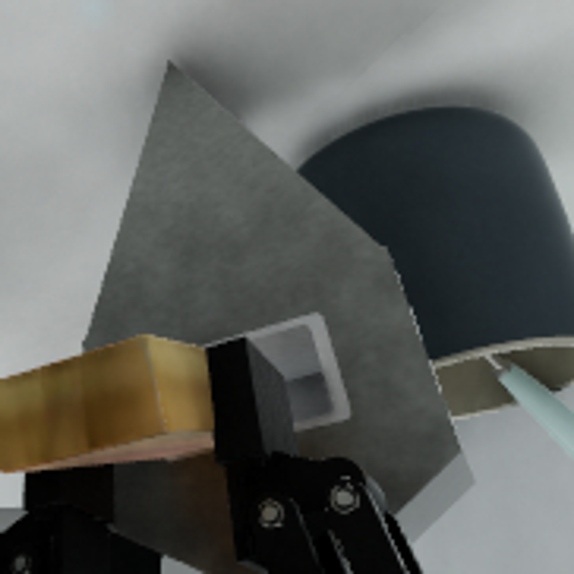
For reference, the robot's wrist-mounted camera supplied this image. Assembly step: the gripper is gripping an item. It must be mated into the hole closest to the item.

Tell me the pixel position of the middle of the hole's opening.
(242, 387)

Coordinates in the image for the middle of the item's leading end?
(214, 410)

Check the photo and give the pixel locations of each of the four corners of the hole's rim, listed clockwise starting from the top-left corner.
(161, 365), (309, 322), (335, 412), (176, 451)

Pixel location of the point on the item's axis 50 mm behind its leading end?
(100, 406)

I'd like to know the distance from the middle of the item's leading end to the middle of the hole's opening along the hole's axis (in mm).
3 mm

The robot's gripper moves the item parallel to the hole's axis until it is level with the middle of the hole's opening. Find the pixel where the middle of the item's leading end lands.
(219, 414)

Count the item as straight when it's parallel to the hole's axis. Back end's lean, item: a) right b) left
b

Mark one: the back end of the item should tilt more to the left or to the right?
right

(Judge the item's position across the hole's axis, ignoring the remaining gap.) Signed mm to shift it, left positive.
-6 mm

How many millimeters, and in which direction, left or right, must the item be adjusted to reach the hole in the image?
6 mm, right

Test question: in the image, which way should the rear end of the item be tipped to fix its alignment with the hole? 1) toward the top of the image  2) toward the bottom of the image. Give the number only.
1

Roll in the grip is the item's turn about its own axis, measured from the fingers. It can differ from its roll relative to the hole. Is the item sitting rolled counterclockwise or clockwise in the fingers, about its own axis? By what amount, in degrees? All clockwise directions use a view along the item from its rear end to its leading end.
0°

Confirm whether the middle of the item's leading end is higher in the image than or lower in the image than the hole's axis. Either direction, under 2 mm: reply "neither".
lower

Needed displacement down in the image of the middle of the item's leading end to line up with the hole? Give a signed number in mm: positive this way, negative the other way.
-5
